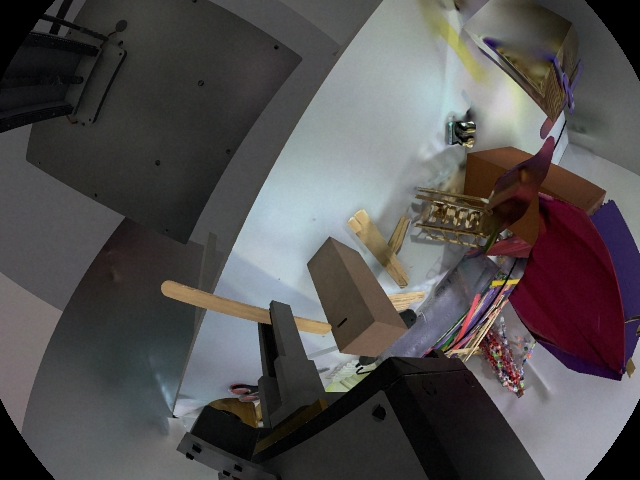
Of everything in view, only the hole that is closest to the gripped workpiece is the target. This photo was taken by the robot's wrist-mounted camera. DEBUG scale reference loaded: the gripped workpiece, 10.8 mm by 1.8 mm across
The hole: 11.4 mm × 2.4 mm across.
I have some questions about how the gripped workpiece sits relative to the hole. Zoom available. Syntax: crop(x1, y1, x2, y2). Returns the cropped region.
crop(290, 280, 390, 380)
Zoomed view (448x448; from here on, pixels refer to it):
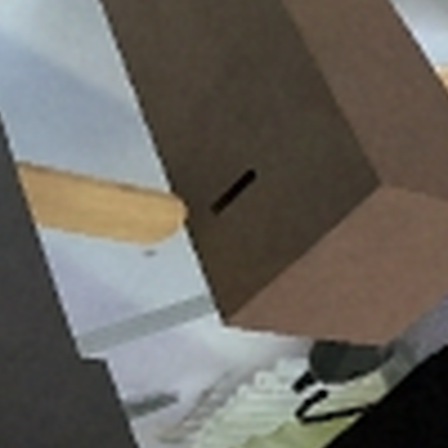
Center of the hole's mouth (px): (233, 192)
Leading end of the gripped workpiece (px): (180, 223)
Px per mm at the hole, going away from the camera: 4.1
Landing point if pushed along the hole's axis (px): (191, 226)
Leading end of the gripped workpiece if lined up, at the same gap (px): (221, 189)
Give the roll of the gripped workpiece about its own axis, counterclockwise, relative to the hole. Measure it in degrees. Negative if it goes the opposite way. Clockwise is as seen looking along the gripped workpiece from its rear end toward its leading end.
11
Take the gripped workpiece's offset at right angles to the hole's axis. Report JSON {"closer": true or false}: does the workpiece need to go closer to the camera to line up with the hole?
{"closer": true}
